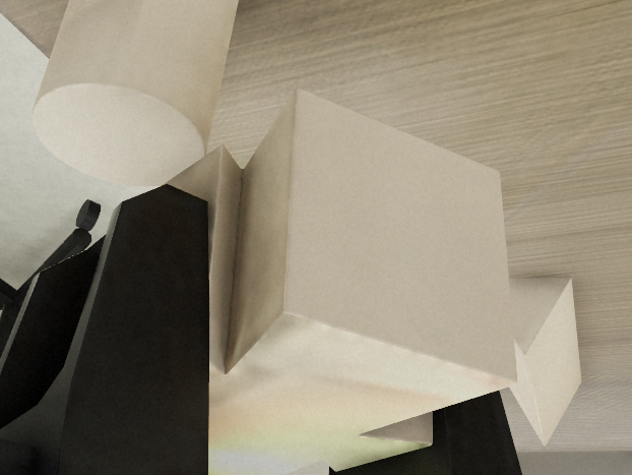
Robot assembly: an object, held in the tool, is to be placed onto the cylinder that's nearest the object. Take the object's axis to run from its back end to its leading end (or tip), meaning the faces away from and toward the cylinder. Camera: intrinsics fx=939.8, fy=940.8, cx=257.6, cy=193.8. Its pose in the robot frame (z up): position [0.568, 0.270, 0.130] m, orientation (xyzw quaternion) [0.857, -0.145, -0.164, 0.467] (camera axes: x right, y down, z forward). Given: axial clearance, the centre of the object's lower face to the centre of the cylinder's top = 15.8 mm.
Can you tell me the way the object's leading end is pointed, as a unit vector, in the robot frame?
[-0.08, 0.02, -1.00]
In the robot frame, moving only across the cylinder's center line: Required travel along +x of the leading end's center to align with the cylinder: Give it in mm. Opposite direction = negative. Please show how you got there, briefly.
Move right ≈ -28.9 mm, along [0.84, -0.55, 0.00]
Move to the far side ≈ 9.9 mm, along [-0.55, -0.84, 0.00]
x: -28.9 × 0.84 + 9.9 × -0.55 = -29.7 mm
Answer: -29.7
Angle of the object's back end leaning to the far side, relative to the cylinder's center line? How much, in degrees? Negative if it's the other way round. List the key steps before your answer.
Leading end at [287, 231]
20 mm back along its center line: [280, 356]
If it were straight, that would be at [268, 355]
The difference has a component of 1.6 px to the near side
At about 2.75 px/mm, that's 1.6 / 2.75 = 0.6 mm
Its back end leans asin(0.6 / 20) = 2° that way, so its leading end points to the far side
Answer: -2
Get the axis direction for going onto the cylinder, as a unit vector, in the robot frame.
[0.00, 0.00, -1.00]
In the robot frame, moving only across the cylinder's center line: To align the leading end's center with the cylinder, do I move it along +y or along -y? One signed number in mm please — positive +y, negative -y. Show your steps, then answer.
Move right ≈ -28.9 mm, along [0.84, -0.55, 0.00]
Move to the far side ≈ 9.9 mm, along [-0.55, -0.84, 0.00]
y: -28.9 × -0.55 + 9.9 × -0.84 = 7.6 mm
Answer: 7.6
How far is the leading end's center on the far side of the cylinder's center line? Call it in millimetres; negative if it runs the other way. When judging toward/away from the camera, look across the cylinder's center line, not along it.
-9.9
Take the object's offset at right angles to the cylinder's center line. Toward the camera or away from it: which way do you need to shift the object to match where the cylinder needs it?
Away
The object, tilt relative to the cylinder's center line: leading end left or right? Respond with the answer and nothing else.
Left
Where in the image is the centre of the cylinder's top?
[118, 140]
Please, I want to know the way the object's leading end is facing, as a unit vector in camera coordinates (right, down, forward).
[0.06, -0.85, 0.53]
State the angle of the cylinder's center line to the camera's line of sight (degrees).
58°
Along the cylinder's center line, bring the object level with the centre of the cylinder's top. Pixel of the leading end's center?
[300, 145]
